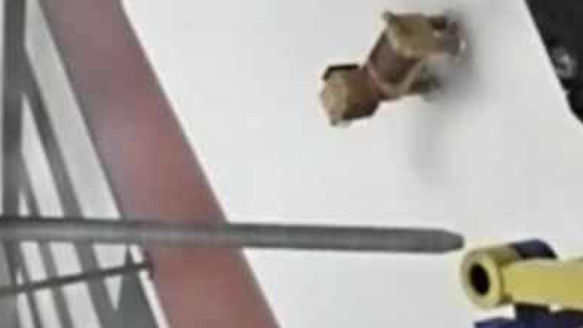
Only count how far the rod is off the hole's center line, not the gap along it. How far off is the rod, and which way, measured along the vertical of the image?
8.9 mm toward the top

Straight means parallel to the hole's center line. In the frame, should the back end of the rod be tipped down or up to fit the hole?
down

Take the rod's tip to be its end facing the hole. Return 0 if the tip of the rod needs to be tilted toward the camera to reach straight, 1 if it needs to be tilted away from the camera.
1

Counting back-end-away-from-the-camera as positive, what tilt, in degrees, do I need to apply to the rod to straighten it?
-20.3 degrees
